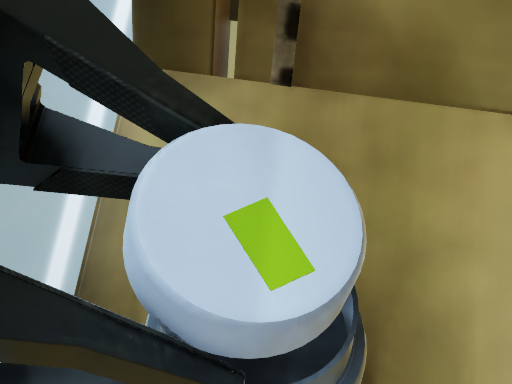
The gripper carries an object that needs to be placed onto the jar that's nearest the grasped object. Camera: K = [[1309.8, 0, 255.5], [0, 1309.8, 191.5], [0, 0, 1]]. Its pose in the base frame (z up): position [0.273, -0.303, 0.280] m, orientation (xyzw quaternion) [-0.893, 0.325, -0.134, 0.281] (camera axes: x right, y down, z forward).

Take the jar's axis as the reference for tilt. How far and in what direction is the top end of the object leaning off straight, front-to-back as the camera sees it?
4° toward the camera

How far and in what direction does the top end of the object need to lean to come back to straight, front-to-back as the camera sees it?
4° away from the camera

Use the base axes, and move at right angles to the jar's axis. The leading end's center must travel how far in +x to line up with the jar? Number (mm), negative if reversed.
1

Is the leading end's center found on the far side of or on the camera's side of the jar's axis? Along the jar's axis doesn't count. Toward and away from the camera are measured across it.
Far side

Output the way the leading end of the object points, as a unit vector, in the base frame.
[-0.04, 0.13, -0.99]

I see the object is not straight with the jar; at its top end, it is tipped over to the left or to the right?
It is tipped to the right.

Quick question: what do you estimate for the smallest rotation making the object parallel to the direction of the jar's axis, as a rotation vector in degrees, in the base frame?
[-8, -2, 0]

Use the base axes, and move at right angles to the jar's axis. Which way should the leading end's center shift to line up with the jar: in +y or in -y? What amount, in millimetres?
6 mm -y

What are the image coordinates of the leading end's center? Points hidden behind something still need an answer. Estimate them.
x=238, y=253

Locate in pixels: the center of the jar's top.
x=259, y=303

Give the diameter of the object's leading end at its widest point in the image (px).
233

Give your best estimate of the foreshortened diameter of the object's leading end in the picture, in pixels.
199

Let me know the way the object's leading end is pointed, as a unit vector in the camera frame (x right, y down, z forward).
[-0.17, 0.52, 0.83]

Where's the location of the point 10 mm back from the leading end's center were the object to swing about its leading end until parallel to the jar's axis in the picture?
x=241, y=225

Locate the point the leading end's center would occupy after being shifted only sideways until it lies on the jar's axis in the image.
x=263, y=270
